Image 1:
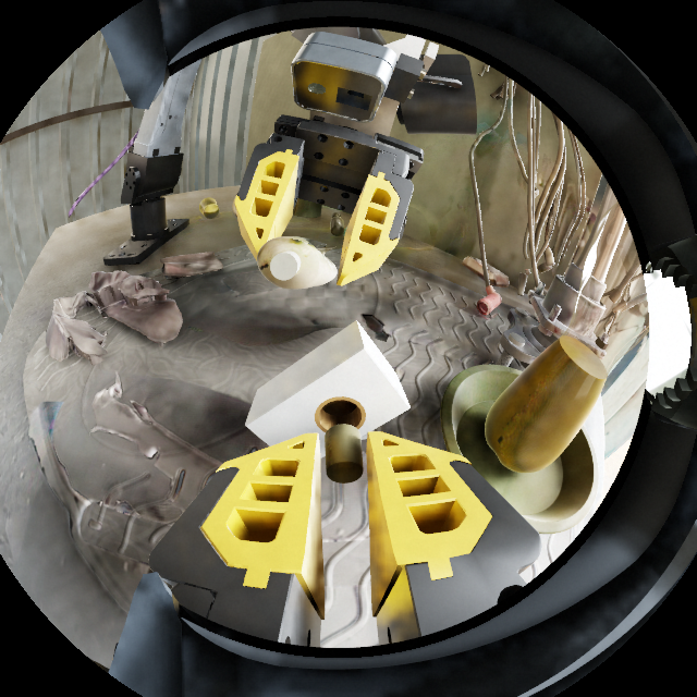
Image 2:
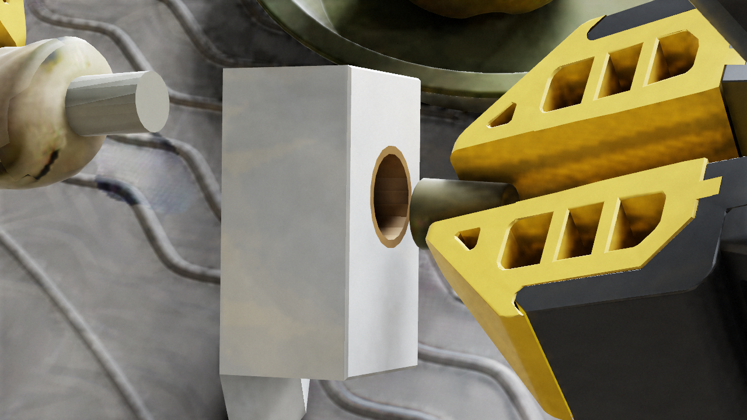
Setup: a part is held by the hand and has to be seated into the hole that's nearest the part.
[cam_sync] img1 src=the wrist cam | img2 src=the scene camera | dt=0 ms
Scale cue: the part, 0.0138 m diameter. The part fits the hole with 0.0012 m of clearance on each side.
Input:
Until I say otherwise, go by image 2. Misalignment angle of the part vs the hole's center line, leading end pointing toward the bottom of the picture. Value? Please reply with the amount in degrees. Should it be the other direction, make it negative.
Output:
-1

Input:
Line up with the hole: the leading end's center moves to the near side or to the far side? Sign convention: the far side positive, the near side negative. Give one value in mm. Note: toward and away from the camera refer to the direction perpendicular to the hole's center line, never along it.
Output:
-5.5
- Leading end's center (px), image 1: (342, 436)
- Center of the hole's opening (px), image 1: (340, 417)
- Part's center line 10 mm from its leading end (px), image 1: (343, 456)
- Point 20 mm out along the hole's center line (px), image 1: (343, 456)
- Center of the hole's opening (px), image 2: (391, 196)
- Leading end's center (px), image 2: (422, 214)
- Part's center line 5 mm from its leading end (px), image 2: (446, 214)
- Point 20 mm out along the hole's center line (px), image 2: (489, 197)
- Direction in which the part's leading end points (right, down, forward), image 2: [-0.91, -0.02, 0.42]
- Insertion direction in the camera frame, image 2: [-0.91, -0.01, 0.41]
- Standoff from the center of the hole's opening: 4.2 mm
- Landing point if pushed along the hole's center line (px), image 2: (402, 213)
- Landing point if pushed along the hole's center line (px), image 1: (342, 429)

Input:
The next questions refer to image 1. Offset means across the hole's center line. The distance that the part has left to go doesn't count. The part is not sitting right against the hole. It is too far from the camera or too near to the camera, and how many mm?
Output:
Too far from the camera, by 6.4 mm.

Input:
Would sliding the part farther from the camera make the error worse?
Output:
Yes
